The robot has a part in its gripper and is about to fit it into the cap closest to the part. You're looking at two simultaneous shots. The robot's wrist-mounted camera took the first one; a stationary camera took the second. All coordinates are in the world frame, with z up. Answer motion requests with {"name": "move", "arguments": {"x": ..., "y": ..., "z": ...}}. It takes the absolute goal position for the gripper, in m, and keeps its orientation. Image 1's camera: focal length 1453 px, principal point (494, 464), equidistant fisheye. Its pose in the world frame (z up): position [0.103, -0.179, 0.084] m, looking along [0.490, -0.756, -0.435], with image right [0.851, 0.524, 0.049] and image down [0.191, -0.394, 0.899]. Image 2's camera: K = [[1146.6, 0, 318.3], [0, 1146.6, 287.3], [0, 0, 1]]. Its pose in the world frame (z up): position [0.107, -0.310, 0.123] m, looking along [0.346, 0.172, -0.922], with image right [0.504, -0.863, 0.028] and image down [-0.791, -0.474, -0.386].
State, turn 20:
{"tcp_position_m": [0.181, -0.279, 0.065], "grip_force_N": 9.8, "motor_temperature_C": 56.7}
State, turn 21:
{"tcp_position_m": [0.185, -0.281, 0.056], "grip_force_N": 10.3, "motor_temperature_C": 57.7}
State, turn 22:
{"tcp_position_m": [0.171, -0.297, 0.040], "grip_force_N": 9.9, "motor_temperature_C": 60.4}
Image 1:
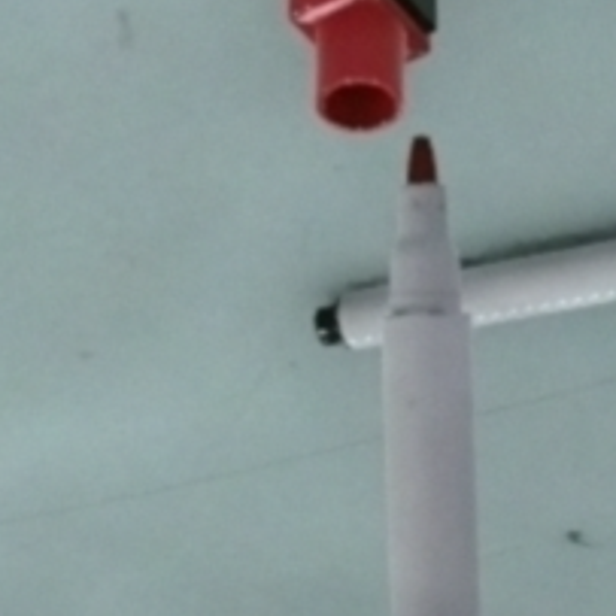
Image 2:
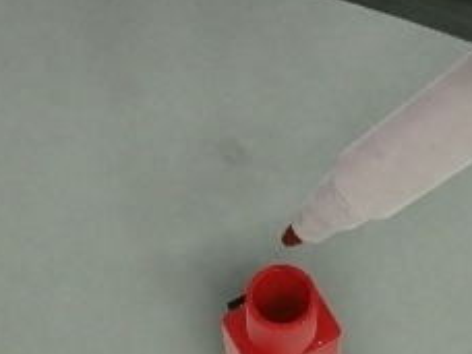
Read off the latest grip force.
9.9 N
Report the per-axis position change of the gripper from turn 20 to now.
[-0.010, -0.018, -0.025]
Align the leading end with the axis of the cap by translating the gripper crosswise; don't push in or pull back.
{"name": "move", "arguments": {"x": 0.165, "y": -0.300, "z": 0.040}}
